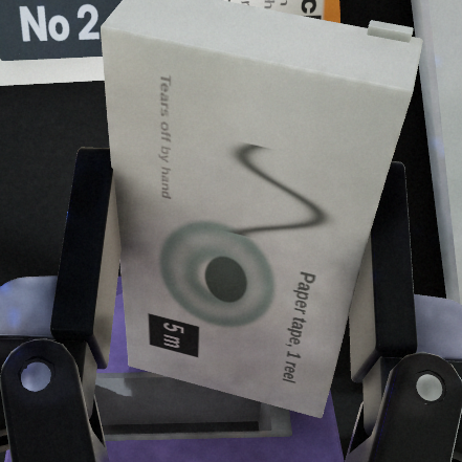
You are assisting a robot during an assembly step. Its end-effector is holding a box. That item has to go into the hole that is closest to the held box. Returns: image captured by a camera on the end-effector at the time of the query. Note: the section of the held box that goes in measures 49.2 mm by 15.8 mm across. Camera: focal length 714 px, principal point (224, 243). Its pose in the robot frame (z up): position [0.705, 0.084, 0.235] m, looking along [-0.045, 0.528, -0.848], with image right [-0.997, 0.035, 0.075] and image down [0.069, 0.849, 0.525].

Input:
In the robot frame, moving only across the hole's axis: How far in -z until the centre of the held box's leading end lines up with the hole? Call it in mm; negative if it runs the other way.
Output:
+1.6

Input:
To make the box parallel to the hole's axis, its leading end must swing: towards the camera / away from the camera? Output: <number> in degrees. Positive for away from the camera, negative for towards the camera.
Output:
-1

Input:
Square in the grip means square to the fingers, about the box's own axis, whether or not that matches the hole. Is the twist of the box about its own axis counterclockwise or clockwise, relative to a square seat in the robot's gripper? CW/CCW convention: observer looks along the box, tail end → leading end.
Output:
clockwise

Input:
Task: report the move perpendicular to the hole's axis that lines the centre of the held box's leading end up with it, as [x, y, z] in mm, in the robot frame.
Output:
[13.6, -1.4, -1.6]

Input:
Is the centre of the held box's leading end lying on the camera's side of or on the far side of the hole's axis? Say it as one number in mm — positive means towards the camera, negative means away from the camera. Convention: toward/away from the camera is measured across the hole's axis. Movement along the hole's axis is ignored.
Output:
+0.3

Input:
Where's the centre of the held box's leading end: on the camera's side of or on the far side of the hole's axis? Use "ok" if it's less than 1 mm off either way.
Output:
ok

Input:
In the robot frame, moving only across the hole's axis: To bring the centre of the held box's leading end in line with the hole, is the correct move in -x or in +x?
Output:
+x

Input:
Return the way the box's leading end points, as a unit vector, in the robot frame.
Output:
[0.07, 0.96, -0.25]

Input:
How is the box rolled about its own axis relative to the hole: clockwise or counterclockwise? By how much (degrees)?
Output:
19 deg clockwise

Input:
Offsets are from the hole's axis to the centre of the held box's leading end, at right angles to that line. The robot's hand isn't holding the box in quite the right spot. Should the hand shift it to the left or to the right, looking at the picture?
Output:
It should shift it to the left.

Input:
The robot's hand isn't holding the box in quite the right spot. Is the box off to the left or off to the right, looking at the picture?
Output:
It's off to the right.

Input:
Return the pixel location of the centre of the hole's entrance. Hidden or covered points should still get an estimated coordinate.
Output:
(176, 404)

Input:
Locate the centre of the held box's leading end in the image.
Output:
(231, 366)

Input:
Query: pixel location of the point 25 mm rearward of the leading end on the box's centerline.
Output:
(237, 304)

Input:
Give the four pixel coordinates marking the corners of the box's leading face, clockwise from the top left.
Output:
(149, 319), (332, 366), (321, 419), (128, 367)

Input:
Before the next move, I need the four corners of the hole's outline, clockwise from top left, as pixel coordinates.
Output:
(83, 378), (265, 375), (272, 430), (78, 435)

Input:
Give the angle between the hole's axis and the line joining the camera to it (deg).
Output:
32

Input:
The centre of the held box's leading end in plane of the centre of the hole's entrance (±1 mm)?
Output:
no

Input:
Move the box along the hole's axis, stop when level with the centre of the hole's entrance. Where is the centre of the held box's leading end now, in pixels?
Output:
(226, 408)

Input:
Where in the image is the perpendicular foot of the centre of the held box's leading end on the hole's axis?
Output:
(176, 362)

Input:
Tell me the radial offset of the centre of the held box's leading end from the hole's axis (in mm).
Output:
13.8

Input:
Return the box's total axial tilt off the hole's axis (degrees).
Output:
1
